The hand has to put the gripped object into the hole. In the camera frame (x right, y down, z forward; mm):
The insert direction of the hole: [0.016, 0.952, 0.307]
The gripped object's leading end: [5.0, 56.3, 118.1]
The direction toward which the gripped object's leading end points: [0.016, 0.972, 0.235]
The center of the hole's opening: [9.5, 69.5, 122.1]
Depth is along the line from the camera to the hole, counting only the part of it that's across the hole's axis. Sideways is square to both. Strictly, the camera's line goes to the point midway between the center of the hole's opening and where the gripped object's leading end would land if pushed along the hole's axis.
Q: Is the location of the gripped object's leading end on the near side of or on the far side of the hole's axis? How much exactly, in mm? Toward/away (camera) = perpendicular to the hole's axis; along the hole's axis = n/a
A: 0 mm
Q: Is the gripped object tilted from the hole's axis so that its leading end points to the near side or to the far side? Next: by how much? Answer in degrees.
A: near side, 4°
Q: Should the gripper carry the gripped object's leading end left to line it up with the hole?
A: no
